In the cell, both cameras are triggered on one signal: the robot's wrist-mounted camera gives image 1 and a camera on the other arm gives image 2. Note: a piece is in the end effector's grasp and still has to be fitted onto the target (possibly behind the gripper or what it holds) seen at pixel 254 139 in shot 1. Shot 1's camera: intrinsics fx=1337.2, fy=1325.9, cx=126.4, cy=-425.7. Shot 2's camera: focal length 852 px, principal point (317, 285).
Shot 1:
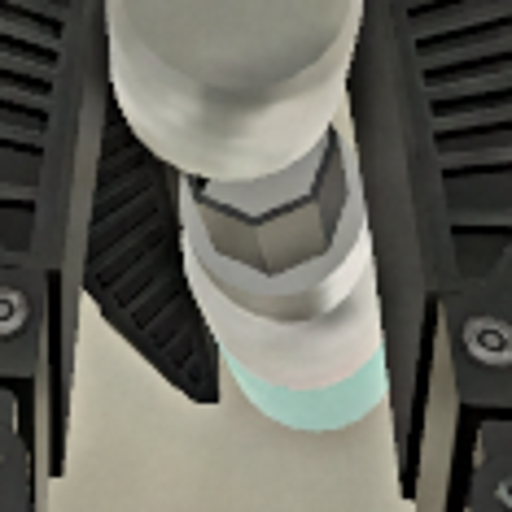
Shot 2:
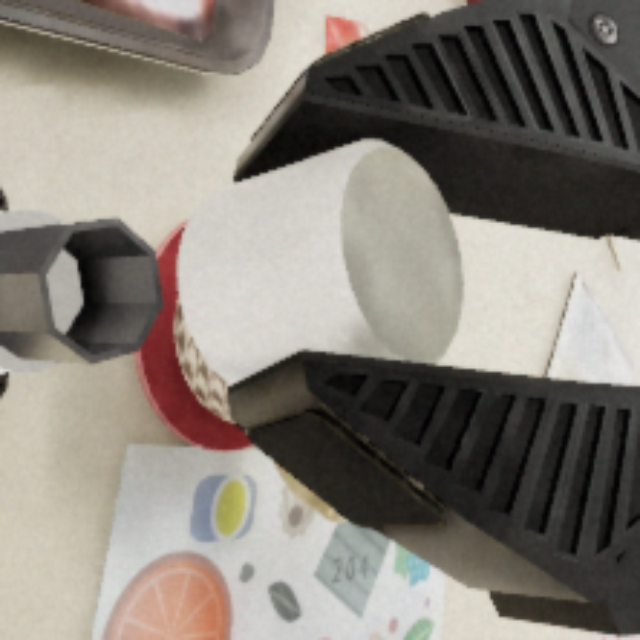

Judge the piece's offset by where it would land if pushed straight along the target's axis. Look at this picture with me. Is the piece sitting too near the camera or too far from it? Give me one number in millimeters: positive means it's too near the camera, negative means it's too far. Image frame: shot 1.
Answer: +2.5 mm
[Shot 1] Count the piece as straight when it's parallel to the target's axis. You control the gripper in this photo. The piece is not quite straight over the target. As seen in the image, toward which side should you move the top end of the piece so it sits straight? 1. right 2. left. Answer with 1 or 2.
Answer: 2
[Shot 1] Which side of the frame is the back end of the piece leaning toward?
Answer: Right
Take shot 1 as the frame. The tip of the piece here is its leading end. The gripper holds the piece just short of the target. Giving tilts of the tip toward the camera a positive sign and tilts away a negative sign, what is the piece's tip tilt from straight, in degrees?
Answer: -3.9°
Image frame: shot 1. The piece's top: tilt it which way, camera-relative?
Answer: Away from the camera.
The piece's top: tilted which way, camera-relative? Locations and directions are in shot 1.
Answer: Toward the camera.
